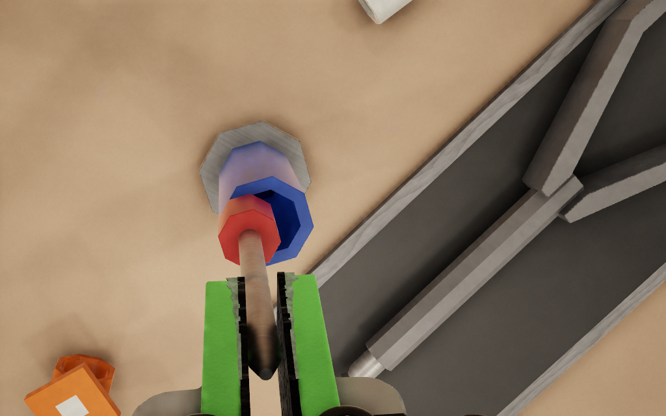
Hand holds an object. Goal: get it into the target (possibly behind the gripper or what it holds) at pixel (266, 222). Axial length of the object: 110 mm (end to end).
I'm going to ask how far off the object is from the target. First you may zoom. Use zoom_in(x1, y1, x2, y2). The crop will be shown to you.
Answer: zoom_in(170, 130, 370, 330)
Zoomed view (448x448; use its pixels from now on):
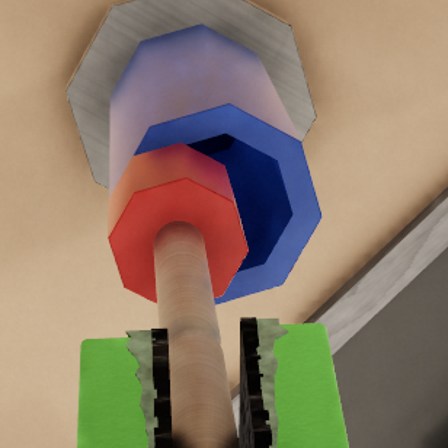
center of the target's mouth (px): (217, 207)
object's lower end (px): (173, 204)
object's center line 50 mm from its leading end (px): (187, 314)
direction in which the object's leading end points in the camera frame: [-0.14, -0.25, 0.96]
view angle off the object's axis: 16 degrees
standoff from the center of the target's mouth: 1 mm
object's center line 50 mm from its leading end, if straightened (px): (189, 311)
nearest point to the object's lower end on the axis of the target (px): (217, 209)
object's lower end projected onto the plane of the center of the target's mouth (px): (173, 203)
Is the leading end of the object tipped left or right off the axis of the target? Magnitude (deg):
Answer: 0 degrees
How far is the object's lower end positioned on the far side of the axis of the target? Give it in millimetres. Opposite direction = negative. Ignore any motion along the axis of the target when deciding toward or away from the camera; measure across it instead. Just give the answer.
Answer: -2
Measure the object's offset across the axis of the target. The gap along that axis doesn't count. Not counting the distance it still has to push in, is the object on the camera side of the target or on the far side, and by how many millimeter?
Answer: On the camera side, 2 mm.
